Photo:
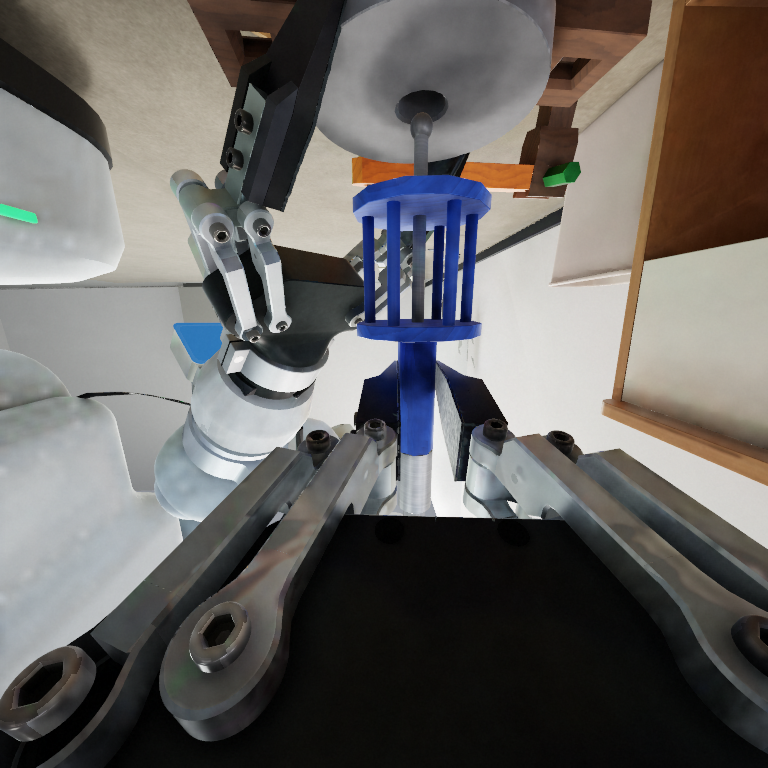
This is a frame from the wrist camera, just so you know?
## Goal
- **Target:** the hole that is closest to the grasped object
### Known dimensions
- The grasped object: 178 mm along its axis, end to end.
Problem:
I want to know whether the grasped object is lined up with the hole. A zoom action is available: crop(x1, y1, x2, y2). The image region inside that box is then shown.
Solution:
crop(340, 50, 490, 200)
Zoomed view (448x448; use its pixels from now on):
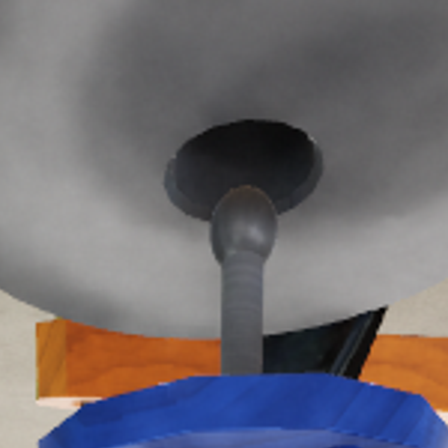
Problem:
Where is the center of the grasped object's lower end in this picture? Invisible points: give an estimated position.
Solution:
(244, 190)
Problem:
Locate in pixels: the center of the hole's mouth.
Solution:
(243, 176)
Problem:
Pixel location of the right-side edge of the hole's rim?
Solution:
(318, 168)
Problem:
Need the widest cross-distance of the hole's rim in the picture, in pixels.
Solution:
150
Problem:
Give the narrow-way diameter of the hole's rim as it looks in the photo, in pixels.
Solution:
96
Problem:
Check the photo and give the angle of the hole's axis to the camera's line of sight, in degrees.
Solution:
60.9
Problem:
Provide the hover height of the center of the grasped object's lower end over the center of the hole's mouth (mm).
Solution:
3
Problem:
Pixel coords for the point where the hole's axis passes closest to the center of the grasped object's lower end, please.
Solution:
(242, 201)
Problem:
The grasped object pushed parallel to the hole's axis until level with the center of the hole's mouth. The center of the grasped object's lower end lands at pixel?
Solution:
(244, 164)
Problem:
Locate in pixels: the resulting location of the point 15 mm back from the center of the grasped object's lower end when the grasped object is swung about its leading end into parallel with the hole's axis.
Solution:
(243, 338)
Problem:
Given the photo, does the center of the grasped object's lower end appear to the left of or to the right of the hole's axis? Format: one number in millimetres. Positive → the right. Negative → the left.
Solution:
0
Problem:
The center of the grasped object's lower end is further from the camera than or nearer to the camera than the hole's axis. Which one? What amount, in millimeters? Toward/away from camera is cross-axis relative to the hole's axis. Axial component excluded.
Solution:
2 mm nearer
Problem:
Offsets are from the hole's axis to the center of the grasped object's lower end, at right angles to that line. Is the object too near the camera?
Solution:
Yes
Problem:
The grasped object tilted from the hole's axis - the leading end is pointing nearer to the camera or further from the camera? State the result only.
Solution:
nearer
